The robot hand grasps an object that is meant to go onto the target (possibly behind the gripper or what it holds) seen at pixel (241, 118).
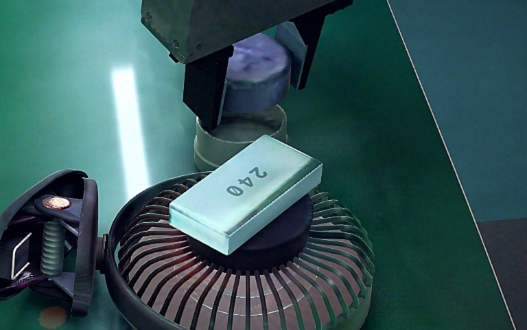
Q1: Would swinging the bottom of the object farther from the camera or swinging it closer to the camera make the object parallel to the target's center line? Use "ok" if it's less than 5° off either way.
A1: ok

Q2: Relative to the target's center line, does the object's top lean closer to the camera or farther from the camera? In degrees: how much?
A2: 4° closer

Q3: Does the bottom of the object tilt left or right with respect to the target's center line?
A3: left

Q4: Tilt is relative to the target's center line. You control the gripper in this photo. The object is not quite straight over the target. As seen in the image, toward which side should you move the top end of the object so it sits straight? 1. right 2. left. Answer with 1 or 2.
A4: 2

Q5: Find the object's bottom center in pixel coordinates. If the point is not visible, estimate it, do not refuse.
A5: (241, 83)

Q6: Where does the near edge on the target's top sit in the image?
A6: (241, 144)

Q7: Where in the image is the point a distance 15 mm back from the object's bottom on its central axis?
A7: (241, 64)

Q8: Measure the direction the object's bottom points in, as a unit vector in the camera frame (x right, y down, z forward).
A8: [-0.04, 0.78, 0.62]

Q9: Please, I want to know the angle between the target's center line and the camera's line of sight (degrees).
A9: 57

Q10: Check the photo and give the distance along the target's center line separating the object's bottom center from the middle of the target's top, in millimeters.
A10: 28.8

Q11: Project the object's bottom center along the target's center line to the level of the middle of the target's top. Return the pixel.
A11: (241, 121)
